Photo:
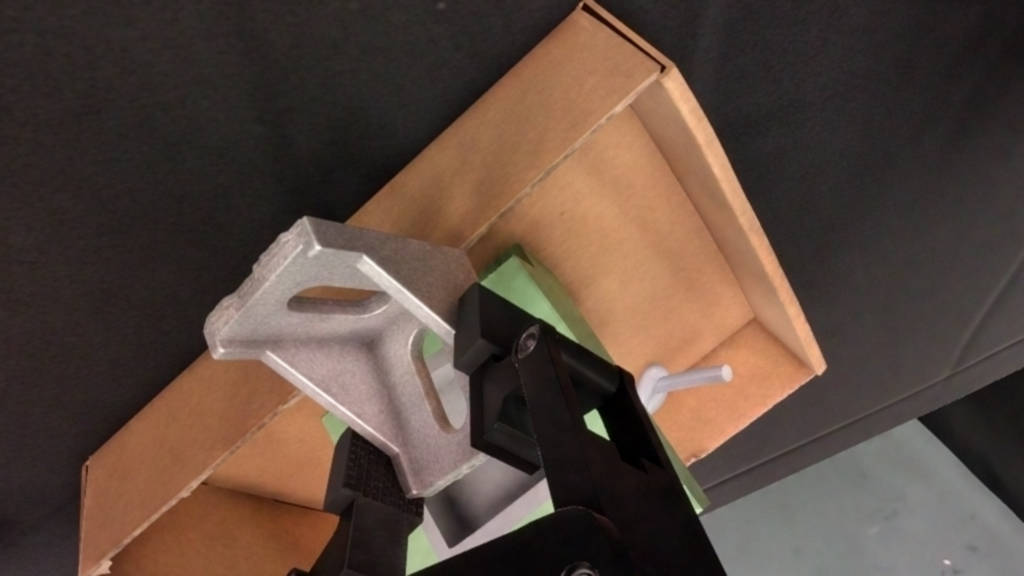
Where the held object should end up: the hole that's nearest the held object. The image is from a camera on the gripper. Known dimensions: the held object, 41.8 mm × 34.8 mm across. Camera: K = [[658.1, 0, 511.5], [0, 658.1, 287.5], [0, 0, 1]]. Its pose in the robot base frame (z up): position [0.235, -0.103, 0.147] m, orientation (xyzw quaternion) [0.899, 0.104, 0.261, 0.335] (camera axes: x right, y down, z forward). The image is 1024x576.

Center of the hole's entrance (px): (459, 443)
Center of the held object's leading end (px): (452, 366)
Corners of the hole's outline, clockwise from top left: (377, 418), (468, 342), (553, 472), (450, 551)
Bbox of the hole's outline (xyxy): [377, 342, 553, 551]
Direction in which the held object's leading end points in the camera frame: [0.61, 0.08, 0.79]
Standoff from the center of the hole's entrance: 0.0433 m
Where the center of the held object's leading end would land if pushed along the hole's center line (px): (526, 382)

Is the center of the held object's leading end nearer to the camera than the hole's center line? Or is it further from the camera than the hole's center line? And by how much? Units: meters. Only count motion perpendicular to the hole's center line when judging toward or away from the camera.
Nearer, 0.0182 m

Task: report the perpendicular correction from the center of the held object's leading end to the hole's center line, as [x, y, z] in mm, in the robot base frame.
[-13.2, -21.6, 1.6]

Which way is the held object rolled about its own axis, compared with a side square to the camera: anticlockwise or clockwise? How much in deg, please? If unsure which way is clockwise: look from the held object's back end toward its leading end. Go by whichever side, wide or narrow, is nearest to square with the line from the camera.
Anticlockwise, 29°

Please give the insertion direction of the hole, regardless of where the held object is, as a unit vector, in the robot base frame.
[0.81, -0.51, -0.29]

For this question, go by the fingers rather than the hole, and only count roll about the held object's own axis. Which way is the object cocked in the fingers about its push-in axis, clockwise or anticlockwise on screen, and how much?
clockwise, 9°

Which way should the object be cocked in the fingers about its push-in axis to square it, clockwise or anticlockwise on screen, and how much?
anticlockwise, 9°

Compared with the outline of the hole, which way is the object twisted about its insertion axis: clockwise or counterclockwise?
It's twisted clockwise.

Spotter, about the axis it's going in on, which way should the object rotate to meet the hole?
Counterclockwise

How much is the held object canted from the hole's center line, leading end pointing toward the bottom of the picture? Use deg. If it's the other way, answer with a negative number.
-7

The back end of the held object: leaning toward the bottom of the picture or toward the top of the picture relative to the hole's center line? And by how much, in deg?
Down, 7°

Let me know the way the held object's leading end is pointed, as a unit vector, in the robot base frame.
[0.94, -0.28, -0.21]

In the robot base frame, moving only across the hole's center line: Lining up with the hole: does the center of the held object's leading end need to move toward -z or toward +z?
+z

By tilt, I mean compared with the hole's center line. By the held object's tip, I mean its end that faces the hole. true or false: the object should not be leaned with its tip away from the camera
false

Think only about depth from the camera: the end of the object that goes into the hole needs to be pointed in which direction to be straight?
Away from the camera
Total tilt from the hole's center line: 16°
